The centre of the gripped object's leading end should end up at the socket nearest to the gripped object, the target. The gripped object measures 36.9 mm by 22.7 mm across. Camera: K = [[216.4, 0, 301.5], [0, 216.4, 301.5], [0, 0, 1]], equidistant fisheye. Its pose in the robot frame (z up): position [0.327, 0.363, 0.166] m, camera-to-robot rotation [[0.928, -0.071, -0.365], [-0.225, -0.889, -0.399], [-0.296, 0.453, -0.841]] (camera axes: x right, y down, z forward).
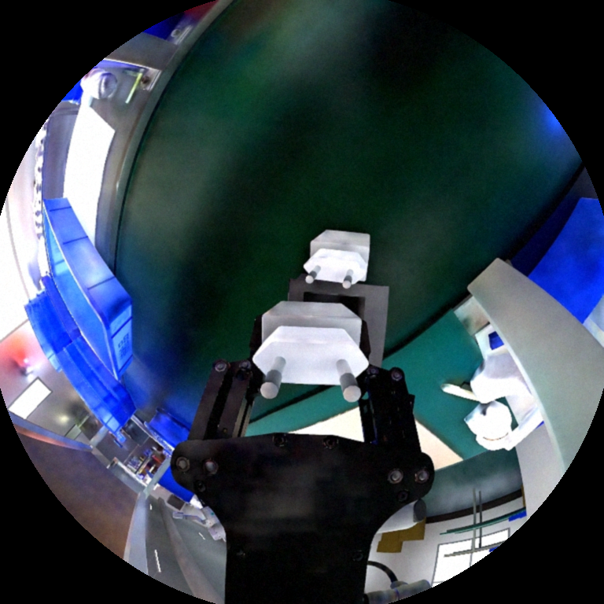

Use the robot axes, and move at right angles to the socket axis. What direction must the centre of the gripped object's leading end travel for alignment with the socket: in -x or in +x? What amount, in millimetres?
14 mm +x
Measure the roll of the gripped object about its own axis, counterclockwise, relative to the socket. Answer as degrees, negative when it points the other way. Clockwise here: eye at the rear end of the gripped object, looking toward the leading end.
2
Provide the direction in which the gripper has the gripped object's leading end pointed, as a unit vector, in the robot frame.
[-0.32, -0.32, -0.89]
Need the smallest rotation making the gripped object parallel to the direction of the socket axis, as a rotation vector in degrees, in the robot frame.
[-4, 2, 1]
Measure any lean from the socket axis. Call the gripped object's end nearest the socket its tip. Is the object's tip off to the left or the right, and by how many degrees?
The right, 2°
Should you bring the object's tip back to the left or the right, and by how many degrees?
The left, 2°
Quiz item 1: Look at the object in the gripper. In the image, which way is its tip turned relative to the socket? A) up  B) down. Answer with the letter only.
A
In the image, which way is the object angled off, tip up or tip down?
Tip up
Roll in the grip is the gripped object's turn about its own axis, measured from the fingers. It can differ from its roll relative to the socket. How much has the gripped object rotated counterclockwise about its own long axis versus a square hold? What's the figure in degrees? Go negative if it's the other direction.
0
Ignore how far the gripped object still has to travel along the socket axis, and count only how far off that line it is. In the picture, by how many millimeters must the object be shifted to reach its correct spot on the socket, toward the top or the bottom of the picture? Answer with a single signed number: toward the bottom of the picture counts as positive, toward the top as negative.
-4 mm
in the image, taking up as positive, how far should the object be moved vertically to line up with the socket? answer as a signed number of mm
+4 mm
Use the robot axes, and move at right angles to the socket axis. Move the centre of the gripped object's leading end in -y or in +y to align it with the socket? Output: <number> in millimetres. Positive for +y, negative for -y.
0
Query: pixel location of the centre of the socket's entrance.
(333, 313)
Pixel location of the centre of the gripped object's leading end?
(310, 321)
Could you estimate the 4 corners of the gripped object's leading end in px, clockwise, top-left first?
(280, 300), (342, 303), (340, 340), (279, 338)
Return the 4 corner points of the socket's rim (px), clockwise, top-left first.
(303, 291), (365, 295), (362, 335), (300, 332)
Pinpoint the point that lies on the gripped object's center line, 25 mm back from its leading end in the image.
(310, 331)
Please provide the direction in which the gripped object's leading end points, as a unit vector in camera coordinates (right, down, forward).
[0.04, -0.10, 0.99]
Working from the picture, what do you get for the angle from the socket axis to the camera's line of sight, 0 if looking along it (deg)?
9
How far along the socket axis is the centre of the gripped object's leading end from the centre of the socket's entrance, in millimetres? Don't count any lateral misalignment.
Can't tell exactly from nearly end-on: roughly 2 to 17 mm. A side view would help.
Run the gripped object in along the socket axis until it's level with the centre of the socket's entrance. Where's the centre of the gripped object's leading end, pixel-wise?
(310, 319)
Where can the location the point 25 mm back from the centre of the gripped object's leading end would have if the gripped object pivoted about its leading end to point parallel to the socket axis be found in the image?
(312, 326)
